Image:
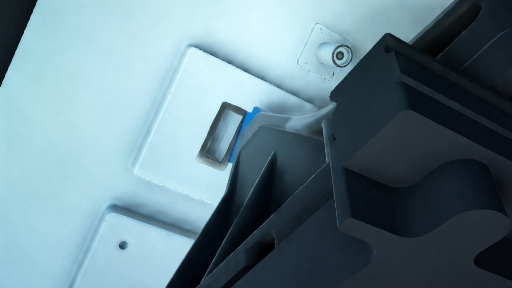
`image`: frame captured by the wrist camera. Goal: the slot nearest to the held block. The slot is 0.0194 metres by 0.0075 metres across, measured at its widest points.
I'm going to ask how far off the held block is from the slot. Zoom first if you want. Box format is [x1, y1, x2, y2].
[170, 60, 290, 180]
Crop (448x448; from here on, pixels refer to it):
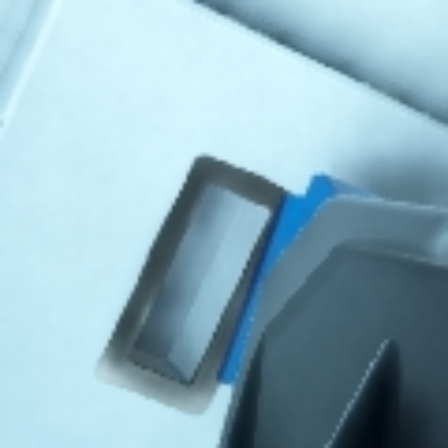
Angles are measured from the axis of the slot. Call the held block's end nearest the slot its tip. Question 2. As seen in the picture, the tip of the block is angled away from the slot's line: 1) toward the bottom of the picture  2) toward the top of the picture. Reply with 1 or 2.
1
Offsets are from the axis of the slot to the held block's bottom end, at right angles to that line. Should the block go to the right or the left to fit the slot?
It should go to the left.
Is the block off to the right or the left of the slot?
It's off to the right.
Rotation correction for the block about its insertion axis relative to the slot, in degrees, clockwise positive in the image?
+2
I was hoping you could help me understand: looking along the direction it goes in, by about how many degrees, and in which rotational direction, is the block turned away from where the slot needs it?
2° counterclockwise
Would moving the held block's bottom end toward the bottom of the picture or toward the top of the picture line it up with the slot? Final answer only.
down
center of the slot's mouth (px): (200, 286)
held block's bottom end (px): (277, 298)
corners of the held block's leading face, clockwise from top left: (281, 194), (339, 219), (274, 402), (215, 380)
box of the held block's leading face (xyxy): [215, 194, 339, 402]
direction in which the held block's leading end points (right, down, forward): [-0.38, -0.04, 0.92]
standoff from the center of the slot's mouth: 12 mm
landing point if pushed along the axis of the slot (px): (242, 271)
